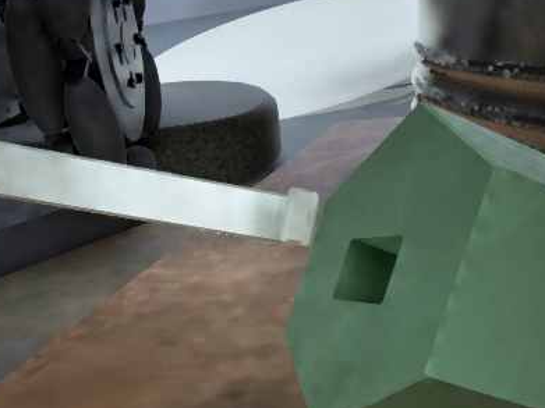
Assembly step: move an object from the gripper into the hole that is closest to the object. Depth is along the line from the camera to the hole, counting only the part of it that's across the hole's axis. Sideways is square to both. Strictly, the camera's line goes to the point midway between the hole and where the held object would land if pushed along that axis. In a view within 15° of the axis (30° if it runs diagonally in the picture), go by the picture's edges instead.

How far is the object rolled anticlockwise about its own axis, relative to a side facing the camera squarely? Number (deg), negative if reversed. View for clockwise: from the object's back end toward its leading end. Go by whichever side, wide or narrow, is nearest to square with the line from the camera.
4
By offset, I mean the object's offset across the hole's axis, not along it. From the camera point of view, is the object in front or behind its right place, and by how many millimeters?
In front, 8.3 mm
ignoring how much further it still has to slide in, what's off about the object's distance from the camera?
it's too close
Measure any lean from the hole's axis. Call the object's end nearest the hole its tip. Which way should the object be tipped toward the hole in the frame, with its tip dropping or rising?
dropping
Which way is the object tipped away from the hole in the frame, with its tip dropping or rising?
rising
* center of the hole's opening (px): (365, 269)
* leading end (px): (307, 221)
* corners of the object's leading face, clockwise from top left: (298, 197), (327, 194), (317, 247), (289, 244)
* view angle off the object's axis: 68°
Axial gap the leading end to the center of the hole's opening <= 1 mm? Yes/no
no
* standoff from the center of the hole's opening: 18.0 mm
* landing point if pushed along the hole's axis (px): (396, 253)
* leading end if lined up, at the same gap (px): (281, 240)
